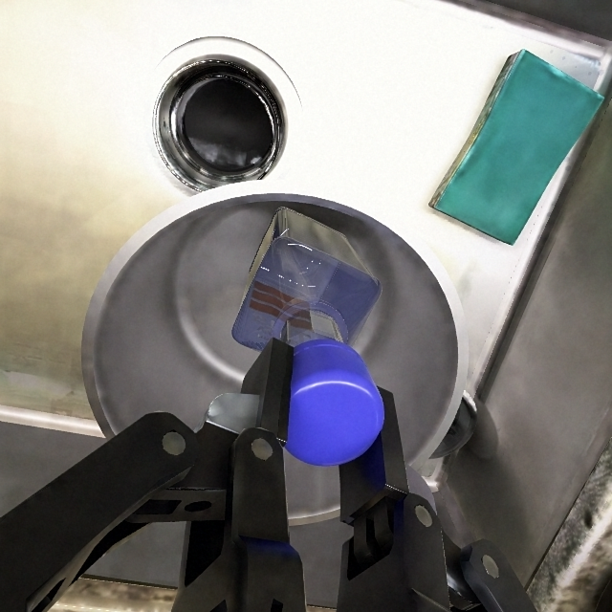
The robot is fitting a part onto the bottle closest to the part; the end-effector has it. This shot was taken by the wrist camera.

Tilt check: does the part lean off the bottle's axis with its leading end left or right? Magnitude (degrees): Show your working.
Leading end at [320, 384]
20 mm back along its center line: [330, 419]
If it were straight, that would be at [326, 420]
The difference has a component of 4.7 px right
At about 3.6 px/mm, that's 4.7 / 3.6 = 1.3 mm
Its rear end leans asin(1.3 / 20) = 4° that way, so its leading end points left
=> left, 4°
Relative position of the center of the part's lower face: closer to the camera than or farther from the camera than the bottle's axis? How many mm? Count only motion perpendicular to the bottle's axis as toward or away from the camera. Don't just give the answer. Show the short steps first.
Leading end at [320, 384], bottle at [313, 360]
Gap along the axis ≈ 22.9 mm
Pushed straight on, it lands at [315, 353]
Its miss has a component of 7.1 px closer to the camera
Scale that way ≈ 2.41 px/mm
Offset = 7.1 / 2.41 = 2.9 mm
=> closer, 2.9 mm
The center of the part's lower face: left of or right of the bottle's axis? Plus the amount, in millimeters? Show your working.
Leading end at [320, 384], bottle at [313, 360]
Gap along the axis ≈ 22.9 mm
Pushed straight on, it lands at [315, 353]
Its miss has a component of 2.8 px right
Scale that way ≈ 2.68 px/mm
Offset = 2.8 / 2.68 = 1.0 mm
=> right, 1.0 mm
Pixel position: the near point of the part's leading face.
[313, 339]
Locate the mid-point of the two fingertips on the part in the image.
[320, 381]
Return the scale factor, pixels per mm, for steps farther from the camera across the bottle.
2.4
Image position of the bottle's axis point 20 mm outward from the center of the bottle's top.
[317, 387]
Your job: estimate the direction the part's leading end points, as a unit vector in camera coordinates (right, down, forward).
[-0.11, -0.32, 0.94]
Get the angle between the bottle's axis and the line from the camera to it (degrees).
27°
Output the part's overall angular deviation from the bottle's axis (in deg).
4°
